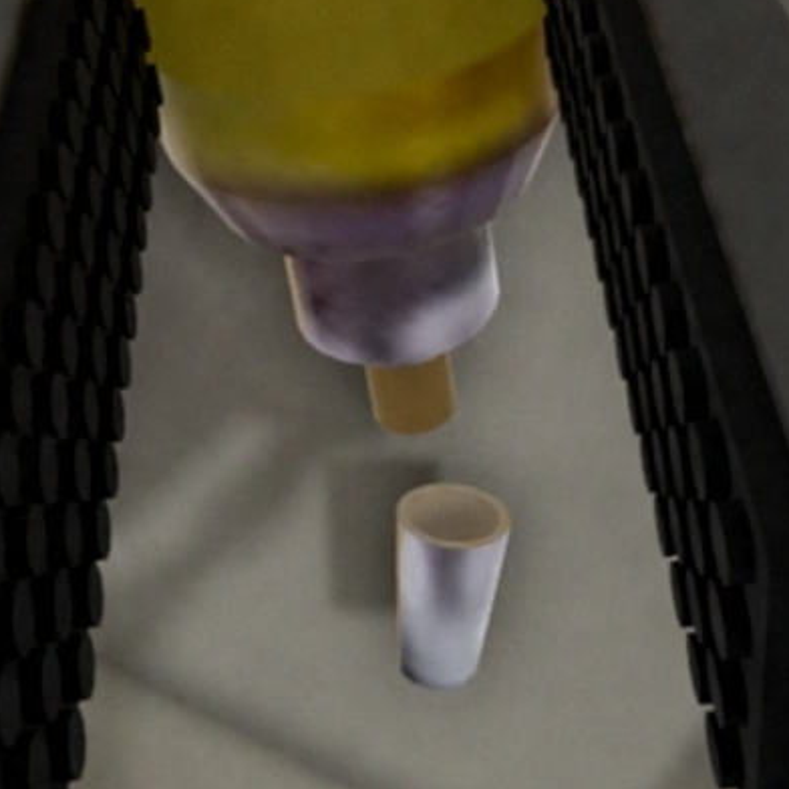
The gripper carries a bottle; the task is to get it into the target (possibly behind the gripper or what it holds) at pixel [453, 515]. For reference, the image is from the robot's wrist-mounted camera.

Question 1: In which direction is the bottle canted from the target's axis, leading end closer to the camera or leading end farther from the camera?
Farther
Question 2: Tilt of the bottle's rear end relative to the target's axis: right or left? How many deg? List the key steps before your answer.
Leading end at (415, 406)
30 mm back along its center line: (368, 115)
If it were straight, that would be at (447, 87)
The difference has a component of 73.4 px left
At about 12.15 px/mm, that's 73.4 / 12.15 = 6.0 mm
Its rear end leans asin(6.0 / 30) = 12° that way, so its leading end points right
Final answer: Left, 12 degrees
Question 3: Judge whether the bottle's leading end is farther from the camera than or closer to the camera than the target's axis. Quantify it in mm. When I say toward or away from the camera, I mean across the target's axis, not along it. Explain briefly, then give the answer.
Leading end at (415, 406), target at (453, 515)
Gap along the axis ≈ 12.0 mm
Pushed straight in, it lands at (403, 523)
Its miss has a component of 14.3 px closer to the camera
Scale that way ≈ 6.04 px/mm
Offset = 14.3 / 6.04 = 2.4 mm
Final answer: Closer, 2.4 mm
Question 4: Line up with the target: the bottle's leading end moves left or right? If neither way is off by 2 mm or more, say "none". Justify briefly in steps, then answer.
Leading end at (415, 406), target at (453, 515)
Gap along the axis ≈ 12.0 mm
Pushed straight in, it lands at (403, 523)
Its miss has a component of 49.2 px left
Scale that way ≈ 10.81 px/mm
Offset = 49.2 / 10.81 = 4.6 mm
Final answer: Right
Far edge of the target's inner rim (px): (455, 489)
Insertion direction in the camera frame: [-0.09, 0.95, 0.28]
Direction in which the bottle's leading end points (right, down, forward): [0.13, 0.88, 0.46]
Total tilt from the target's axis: 17 degrees
